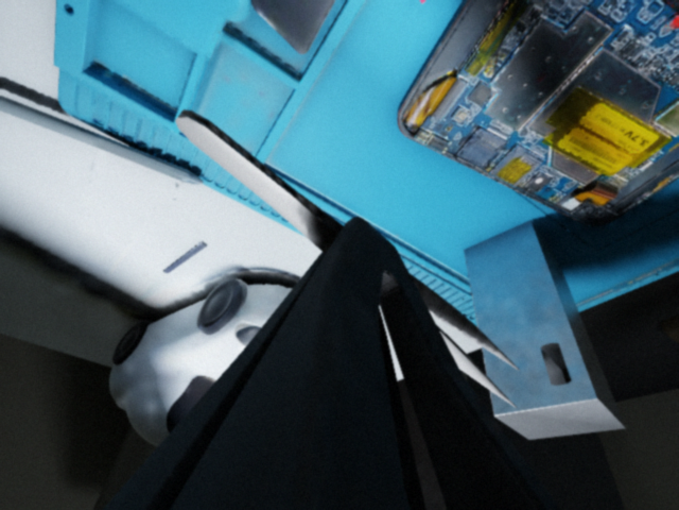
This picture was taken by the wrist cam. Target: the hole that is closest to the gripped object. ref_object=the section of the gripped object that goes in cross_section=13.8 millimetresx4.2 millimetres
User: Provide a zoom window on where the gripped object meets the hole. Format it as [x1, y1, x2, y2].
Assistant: [440, 290, 640, 490]
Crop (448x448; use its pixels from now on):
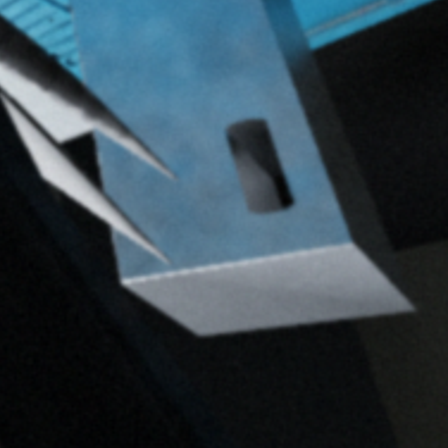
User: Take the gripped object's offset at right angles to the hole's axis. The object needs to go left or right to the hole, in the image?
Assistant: Right
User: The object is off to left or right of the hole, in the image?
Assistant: Left
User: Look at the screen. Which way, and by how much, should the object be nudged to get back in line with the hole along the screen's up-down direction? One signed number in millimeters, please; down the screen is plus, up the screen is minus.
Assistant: -10 mm
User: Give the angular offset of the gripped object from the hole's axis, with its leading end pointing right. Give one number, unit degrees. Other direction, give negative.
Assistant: 0
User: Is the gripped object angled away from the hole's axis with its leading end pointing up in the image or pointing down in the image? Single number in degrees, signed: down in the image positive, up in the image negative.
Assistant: 0
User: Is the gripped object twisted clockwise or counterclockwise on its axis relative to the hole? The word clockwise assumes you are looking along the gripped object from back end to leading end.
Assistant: clockwise
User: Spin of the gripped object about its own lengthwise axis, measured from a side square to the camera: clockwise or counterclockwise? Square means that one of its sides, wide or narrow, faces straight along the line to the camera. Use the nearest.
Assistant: counterclockwise
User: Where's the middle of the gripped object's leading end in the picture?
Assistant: (175, 220)
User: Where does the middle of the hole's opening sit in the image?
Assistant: (257, 164)
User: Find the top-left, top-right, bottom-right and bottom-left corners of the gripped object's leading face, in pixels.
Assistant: (175, 178), (180, 178), (174, 265), (169, 264)
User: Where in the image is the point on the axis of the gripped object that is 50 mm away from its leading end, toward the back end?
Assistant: (10, 89)
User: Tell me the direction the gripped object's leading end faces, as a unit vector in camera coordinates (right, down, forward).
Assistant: [0.68, 0.53, 0.52]
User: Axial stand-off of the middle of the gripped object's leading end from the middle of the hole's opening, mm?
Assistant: 12 mm
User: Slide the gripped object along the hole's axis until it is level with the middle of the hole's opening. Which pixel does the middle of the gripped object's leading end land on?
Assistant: (205, 245)
